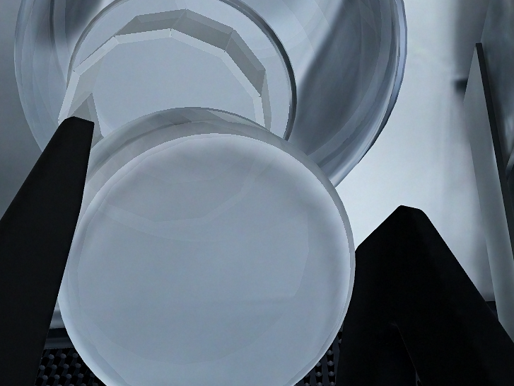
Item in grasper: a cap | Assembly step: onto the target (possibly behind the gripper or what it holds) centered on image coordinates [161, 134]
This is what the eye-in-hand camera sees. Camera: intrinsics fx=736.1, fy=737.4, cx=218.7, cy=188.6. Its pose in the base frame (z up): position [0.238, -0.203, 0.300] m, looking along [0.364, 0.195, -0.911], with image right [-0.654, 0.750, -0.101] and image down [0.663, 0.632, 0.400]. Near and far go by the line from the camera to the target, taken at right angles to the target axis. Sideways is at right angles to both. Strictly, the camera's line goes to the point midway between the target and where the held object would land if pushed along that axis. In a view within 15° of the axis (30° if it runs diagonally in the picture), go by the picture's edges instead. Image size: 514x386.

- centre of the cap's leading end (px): (192, 245)
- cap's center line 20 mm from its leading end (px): (222, 278)
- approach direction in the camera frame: [0.10, -0.40, 0.91]
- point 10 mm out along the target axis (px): (151, 155)
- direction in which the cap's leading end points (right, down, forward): [-0.22, -0.14, 0.97]
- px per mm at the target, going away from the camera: 5.4
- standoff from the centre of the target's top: 18.5 mm
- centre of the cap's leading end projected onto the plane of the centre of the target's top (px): (206, 195)

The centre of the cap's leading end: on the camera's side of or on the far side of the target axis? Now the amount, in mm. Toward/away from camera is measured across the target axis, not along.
far side, 7.8 mm

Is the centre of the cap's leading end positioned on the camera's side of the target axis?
no

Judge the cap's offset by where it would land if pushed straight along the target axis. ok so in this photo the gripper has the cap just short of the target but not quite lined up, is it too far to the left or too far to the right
too far to the right

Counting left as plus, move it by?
11.1 mm

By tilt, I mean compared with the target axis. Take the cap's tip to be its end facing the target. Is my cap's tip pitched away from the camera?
Yes.

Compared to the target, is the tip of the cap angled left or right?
Left.

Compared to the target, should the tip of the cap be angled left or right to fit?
Right.

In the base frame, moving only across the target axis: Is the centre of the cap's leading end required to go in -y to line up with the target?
yes

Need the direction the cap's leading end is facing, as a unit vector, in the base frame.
[0.41, -0.07, -0.91]

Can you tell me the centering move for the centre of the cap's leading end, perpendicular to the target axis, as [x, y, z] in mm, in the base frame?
[-3.4, -13.1, 0.0]

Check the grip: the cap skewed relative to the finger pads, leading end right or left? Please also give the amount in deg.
left, 1 degree
